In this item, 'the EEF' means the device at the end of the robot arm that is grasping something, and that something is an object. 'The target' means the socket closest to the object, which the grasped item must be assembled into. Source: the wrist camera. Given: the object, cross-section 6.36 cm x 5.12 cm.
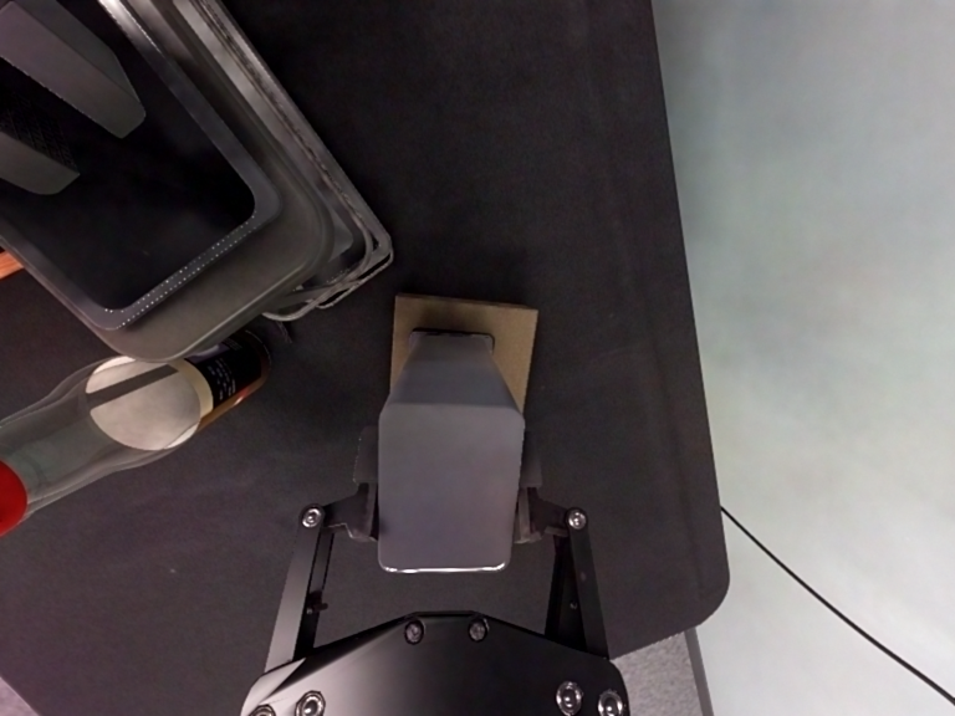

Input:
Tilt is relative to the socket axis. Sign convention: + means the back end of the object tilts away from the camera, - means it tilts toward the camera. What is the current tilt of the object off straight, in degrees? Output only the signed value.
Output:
-2
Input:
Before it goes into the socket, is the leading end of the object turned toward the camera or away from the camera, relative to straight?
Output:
away
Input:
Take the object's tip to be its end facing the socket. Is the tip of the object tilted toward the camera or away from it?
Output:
away
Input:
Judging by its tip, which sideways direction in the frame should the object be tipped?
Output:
Left
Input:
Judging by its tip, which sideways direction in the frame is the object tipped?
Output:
Right
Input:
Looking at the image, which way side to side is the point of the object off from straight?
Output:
Right
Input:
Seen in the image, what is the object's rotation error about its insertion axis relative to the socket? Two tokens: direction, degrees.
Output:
anticlockwise 3
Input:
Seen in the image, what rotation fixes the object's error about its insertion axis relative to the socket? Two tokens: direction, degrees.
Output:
clockwise 3
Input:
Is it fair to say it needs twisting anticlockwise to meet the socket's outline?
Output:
No
